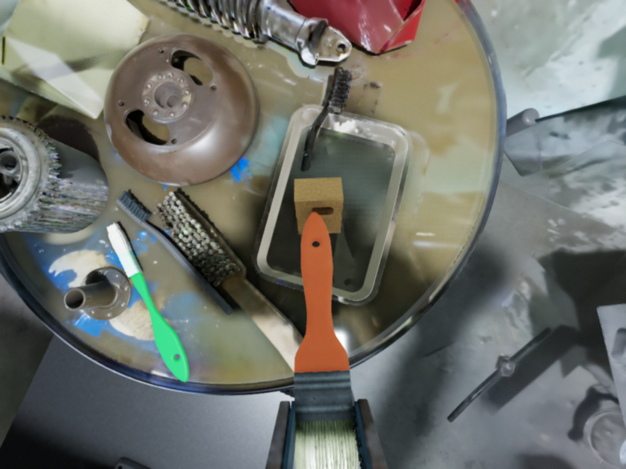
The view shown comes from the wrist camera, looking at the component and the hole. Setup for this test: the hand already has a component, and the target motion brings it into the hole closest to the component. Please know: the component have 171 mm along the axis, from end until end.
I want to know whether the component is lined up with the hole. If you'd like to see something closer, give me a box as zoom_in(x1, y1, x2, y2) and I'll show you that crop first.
zoom_in(270, 190, 370, 290)
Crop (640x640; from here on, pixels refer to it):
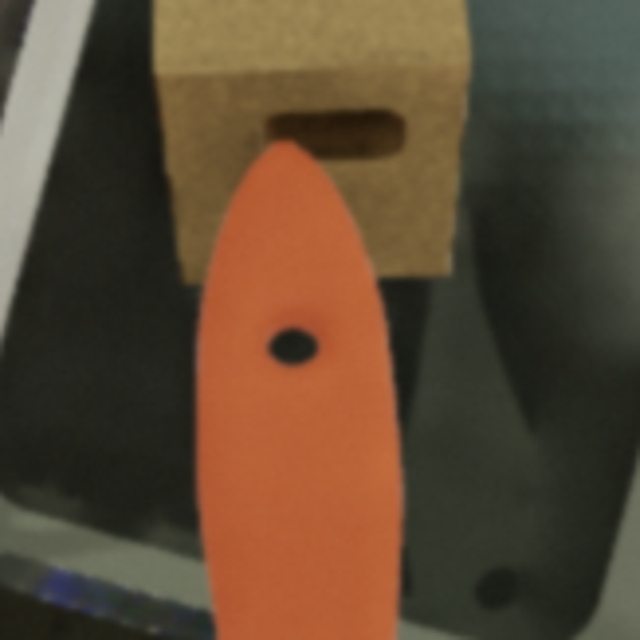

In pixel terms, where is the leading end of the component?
[283, 148]

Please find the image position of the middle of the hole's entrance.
[333, 136]

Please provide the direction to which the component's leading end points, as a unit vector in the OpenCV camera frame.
[-0.04, -0.93, 0.37]

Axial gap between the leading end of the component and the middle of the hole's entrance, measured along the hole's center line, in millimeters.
1 mm

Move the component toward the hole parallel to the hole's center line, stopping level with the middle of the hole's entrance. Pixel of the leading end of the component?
[283, 139]

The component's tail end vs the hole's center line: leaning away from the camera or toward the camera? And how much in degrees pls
Away, 11°

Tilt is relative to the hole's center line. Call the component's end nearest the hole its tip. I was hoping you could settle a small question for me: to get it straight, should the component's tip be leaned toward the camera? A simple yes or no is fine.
No

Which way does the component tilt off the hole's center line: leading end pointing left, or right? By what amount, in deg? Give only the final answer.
Left, 1°

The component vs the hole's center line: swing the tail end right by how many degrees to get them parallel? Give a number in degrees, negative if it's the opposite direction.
-1

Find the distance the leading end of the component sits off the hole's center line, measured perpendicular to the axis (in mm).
6 mm
